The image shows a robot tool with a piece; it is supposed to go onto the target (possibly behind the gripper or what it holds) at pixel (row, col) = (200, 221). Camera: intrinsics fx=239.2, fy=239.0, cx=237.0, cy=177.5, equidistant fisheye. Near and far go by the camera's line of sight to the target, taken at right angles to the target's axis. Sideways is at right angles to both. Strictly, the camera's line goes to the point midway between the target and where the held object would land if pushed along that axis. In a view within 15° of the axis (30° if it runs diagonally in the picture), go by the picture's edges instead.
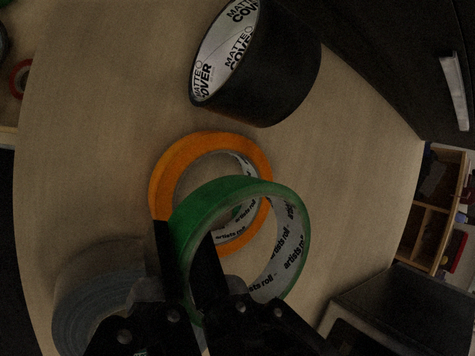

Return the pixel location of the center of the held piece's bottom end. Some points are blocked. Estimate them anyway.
[229, 248]
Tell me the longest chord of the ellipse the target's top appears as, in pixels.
132 px
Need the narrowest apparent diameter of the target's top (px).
113 px
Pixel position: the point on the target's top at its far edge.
[259, 230]
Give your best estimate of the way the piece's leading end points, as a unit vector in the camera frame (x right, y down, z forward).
[-0.56, -0.17, 0.81]
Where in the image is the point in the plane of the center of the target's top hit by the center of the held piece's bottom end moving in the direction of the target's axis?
[198, 219]
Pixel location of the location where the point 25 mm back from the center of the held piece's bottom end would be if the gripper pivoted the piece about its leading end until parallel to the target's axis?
[253, 268]
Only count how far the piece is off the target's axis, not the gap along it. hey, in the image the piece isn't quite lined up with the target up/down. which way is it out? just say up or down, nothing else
down
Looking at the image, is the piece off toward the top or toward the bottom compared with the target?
It's off toward the bottom of the image.
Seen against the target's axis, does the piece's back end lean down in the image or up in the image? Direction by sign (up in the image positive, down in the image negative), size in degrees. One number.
+3
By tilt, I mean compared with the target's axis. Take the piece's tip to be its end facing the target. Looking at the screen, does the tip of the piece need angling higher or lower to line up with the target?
Higher
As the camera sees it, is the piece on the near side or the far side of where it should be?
the near side
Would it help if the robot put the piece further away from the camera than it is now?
Yes
